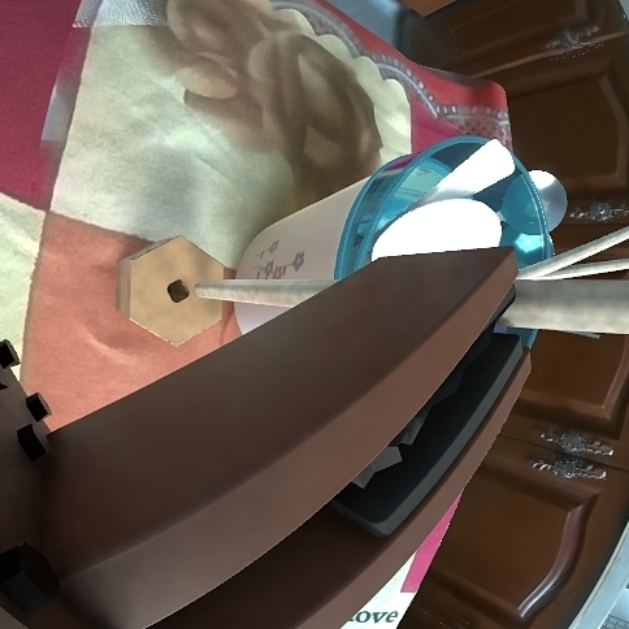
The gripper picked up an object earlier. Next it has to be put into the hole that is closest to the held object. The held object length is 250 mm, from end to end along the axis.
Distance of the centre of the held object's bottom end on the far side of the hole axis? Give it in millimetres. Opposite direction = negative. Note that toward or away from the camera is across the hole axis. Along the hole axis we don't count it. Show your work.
Leading end at (201, 288), hole at (178, 291)
Gap along the axis ≈ 6.7 mm
Pushed straight in, it lands at (196, 288)
Its miss has a component of 17.7 px farther from the camera
Scale that way ≈ 2.07 px/mm
Offset = 17.7 / 2.07 = 8.6 mm
Answer: 8.6

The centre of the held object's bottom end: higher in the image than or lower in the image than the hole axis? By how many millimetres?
higher, 2.5 mm

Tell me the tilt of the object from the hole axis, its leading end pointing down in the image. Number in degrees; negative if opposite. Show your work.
Leading end at (201, 288)
50 mm back along its center line: (255, 291)
If it were straight, that would be at (257, 295)
The difference has a component of 3.3 px up in the image
At about 3.09 px/mm, that's 3.3 / 3.09 = 1.1 mm
Its back end leans asin(1.1 / 50) = 1° that way, so its leading end points down in the image
Answer: 1

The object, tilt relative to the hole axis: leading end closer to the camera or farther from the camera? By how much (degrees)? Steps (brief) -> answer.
If it were straight, the object would be seen about 21° from end-on
It's seen about 20° from end-on
Its back end leans 21 - 20 = 1° closer to the camera, so its leading end points farther from the camera
Answer: farther, 1°
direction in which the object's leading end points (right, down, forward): [-0.40, 0.00, 0.92]
